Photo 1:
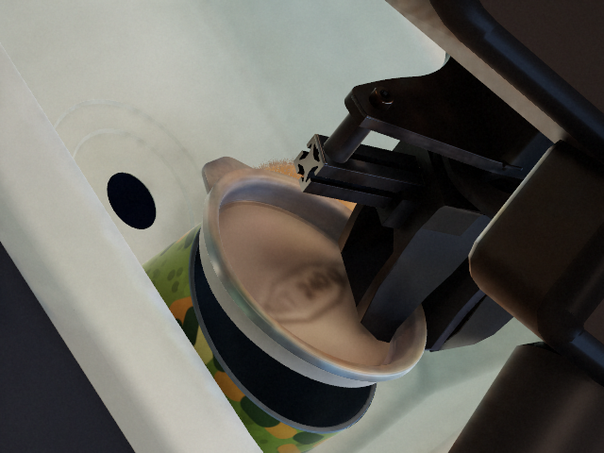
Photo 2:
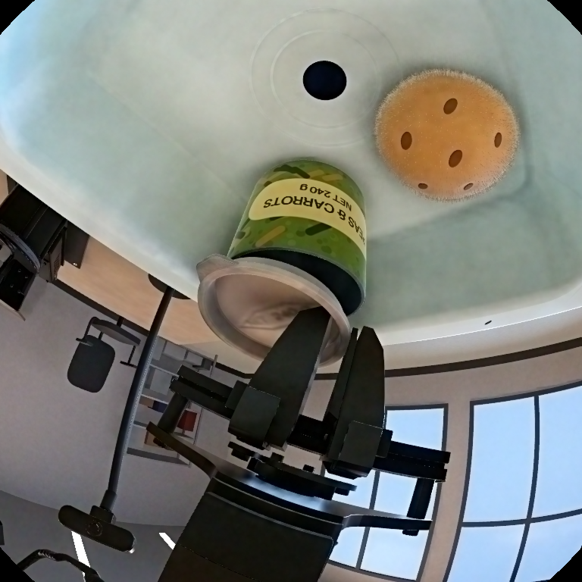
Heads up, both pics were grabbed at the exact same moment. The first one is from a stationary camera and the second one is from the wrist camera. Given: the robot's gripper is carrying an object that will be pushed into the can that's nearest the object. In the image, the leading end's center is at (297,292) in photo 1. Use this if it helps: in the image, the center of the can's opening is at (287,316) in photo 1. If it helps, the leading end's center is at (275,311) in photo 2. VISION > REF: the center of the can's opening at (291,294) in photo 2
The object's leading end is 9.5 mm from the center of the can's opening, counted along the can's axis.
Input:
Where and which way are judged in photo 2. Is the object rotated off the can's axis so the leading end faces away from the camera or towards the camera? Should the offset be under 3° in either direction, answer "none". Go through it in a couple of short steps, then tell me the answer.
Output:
If it were straight, the object would be seen about 66° from end-on
It's seen about 55° from end-on
Its tail end leans 66 - 55 = 11° towards the camera, so its leading end points away from the camera
Final answer: away
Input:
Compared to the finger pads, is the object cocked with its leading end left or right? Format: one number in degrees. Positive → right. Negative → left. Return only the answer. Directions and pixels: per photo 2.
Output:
-5
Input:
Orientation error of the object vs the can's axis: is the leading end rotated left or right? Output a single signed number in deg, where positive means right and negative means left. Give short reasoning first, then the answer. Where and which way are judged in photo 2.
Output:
Leading end at (275,311)
10 mm back along its center line: (268,330)
If it were straight, that would be at (271,333)
The difference has a component of 3.1 px left
At about 2.51 px/mm, that's 3.1 / 2.51 = 1.2 mm
Its tail end leans asin(1.2 / 10) = 7° that way, so its leading end points right
Final answer: 7
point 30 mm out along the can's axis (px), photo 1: (369,262)
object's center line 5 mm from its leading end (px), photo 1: (309,279)
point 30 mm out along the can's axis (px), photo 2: (278,360)
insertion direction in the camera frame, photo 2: [0.17, -0.85, 0.49]
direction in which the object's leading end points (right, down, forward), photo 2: [0.26, -0.71, 0.65]
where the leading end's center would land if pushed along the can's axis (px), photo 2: (280,292)
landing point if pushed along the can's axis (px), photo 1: (272,309)
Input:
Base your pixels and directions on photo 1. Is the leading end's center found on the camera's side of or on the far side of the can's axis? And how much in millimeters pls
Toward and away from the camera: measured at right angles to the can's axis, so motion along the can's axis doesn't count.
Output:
camera's side, 3.6 mm
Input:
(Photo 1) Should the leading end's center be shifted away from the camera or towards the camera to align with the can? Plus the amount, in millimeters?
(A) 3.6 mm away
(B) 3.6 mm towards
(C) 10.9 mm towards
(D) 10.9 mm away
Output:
A
